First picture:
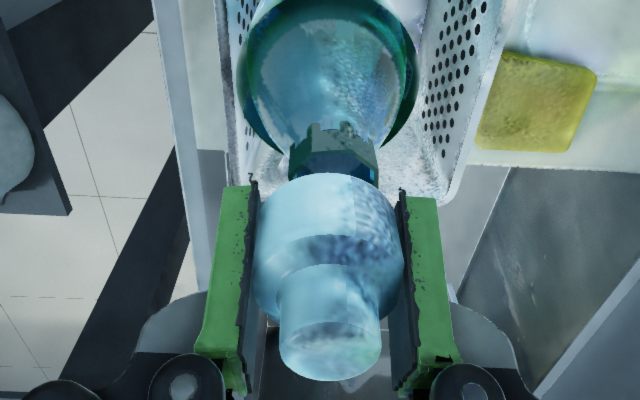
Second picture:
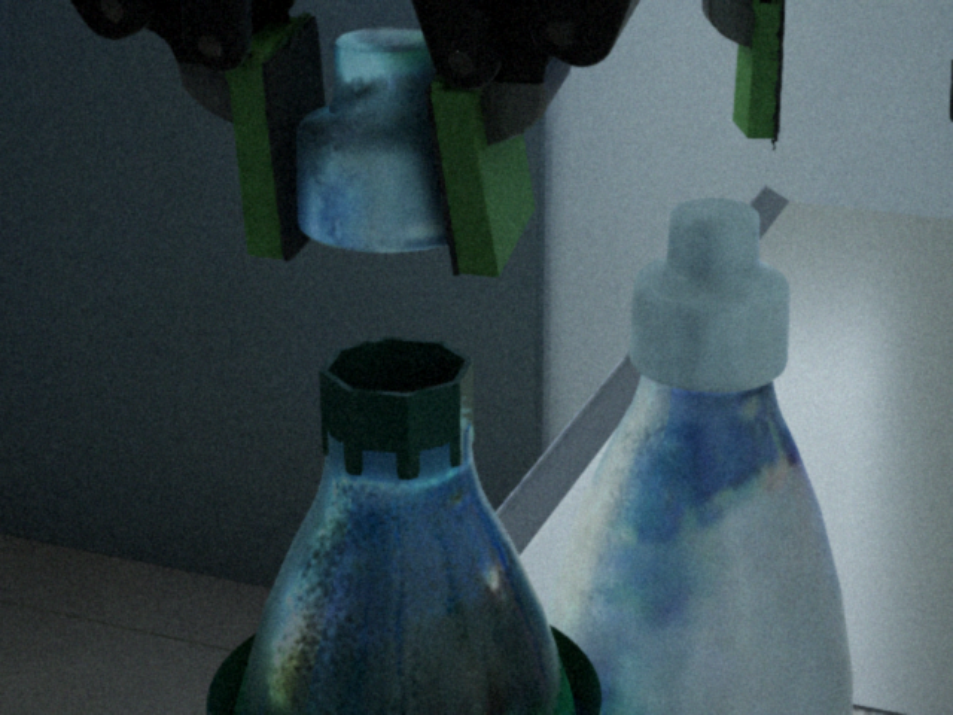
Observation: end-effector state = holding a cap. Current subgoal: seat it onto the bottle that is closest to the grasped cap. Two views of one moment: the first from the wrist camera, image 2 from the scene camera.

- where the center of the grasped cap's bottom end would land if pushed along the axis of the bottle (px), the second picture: [393, 350]
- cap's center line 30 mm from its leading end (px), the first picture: [329, 329]
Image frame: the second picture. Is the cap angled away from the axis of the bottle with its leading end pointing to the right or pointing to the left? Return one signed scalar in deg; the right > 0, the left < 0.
0
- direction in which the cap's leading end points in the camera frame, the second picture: [0.00, 0.93, 0.37]
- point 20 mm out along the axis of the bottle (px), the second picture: [394, 266]
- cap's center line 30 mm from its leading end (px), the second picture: [387, 68]
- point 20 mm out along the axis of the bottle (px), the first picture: [337, 232]
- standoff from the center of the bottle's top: 25.3 mm
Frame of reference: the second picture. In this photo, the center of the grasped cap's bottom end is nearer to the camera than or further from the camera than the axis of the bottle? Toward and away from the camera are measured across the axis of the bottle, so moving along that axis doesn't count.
further
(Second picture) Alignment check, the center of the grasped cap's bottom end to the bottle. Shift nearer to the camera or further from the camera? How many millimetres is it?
nearer, 7.5 mm
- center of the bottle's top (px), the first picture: [334, 188]
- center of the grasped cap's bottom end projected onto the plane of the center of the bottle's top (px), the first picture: [324, 169]
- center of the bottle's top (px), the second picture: [396, 365]
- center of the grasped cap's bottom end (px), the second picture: [390, 225]
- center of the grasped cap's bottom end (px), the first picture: [326, 227]
